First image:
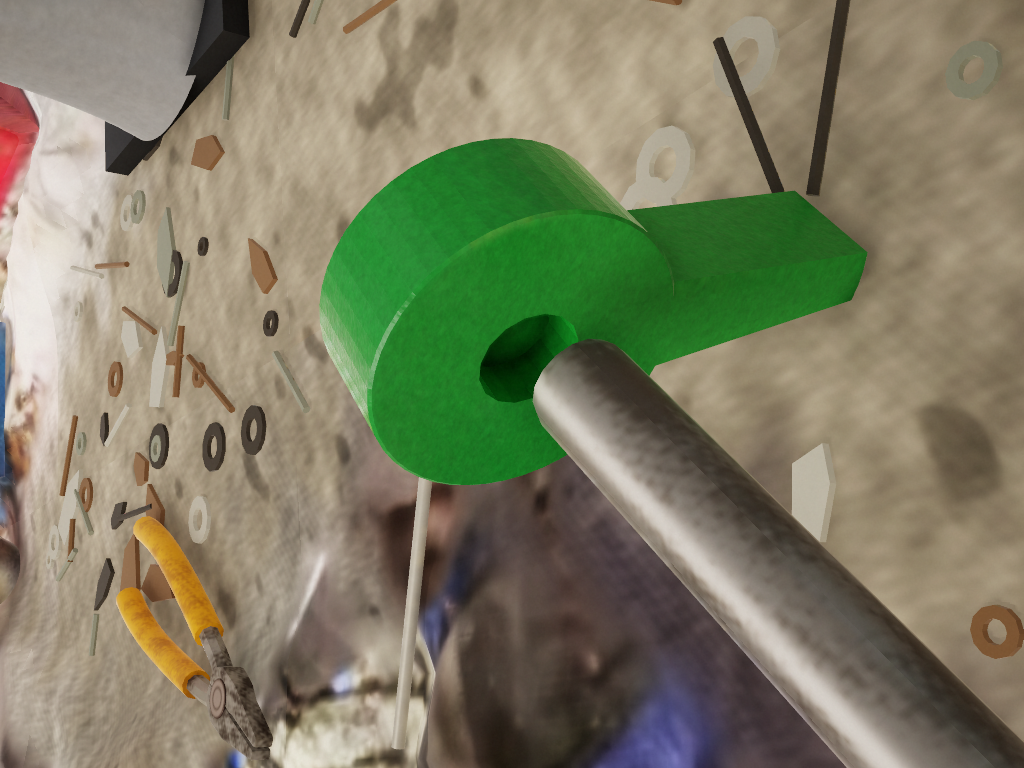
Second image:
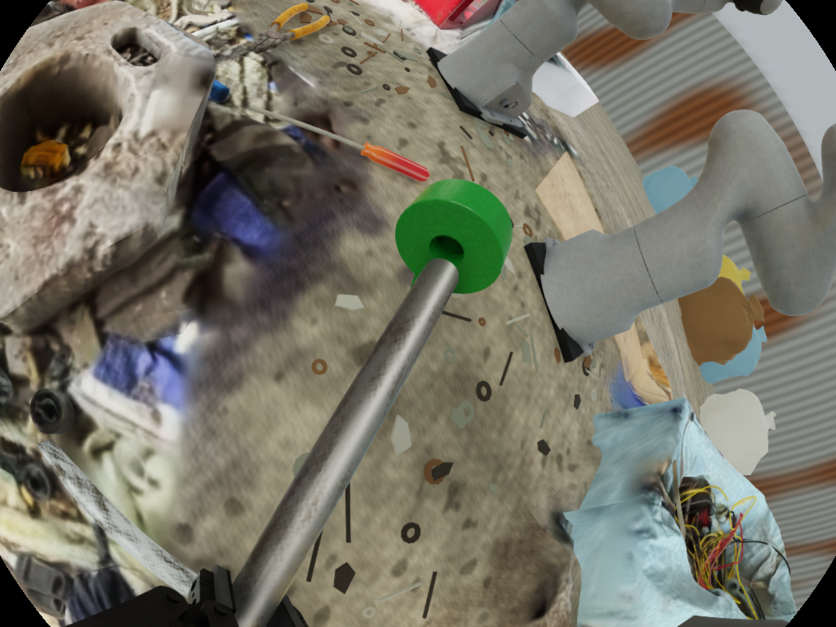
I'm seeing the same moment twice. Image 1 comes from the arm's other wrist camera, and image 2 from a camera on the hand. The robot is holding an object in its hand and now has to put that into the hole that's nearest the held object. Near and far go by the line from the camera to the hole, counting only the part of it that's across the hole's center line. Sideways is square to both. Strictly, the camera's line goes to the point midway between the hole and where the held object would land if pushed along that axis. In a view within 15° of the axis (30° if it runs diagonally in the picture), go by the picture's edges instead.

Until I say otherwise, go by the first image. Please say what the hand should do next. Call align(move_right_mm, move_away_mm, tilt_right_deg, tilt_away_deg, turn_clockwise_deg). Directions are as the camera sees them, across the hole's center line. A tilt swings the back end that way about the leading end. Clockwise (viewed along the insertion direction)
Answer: align(-4.9, 2.2, -5, -3, 0)
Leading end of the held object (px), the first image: (574, 379)
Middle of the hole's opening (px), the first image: (529, 359)
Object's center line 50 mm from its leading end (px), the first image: (735, 547)
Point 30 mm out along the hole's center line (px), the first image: (598, 452)
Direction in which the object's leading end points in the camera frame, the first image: [-0.53, -0.59, 0.61]
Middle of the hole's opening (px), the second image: (446, 250)
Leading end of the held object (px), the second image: (443, 270)
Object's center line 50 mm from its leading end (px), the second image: (405, 335)
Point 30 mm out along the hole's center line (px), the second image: (427, 281)
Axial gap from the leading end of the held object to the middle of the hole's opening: 14 mm
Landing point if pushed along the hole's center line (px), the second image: (451, 257)
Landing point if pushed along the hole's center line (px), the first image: (543, 339)
